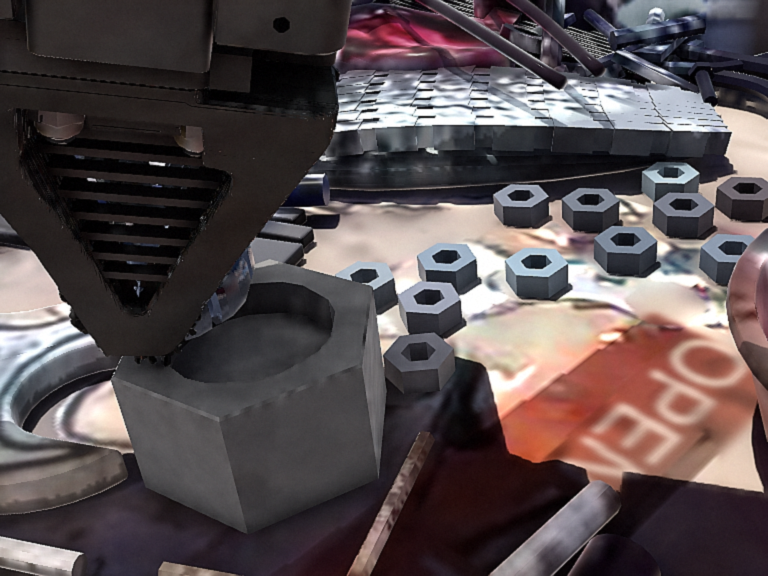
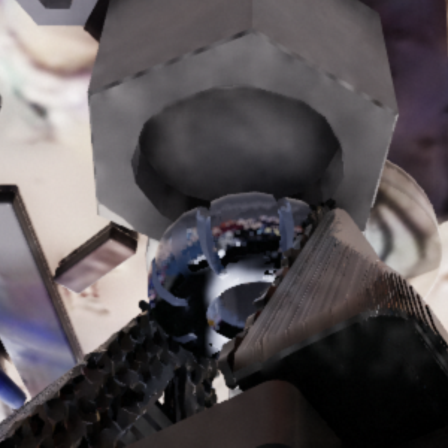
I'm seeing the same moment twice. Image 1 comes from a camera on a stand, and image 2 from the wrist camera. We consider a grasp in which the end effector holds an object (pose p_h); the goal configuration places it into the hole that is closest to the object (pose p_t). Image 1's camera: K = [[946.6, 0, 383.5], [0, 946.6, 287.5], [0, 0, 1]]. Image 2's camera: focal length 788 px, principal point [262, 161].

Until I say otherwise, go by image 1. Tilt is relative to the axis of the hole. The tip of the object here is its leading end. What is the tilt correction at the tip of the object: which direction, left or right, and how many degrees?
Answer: Left, 2°
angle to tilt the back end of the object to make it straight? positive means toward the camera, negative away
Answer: -6°
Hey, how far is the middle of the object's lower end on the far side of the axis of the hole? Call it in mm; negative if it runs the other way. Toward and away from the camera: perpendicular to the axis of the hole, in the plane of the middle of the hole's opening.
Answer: 12.3
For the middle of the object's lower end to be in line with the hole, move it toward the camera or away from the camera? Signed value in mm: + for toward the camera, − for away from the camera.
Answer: 12.3
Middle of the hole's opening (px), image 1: [247, 328]
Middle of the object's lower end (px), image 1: [175, 298]
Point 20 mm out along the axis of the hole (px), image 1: [230, 254]
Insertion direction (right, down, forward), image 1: [0.11, 0.84, 0.53]
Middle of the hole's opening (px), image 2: [238, 169]
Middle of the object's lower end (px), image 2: [246, 252]
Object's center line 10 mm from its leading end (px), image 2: [251, 290]
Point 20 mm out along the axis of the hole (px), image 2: [236, 249]
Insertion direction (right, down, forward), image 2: [0.00, -0.69, 0.72]
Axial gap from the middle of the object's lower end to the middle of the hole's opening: 5.1 mm
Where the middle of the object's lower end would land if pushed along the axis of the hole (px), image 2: [246, 233]
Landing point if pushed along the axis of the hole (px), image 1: [180, 316]
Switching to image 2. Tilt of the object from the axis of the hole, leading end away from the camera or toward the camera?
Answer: Away
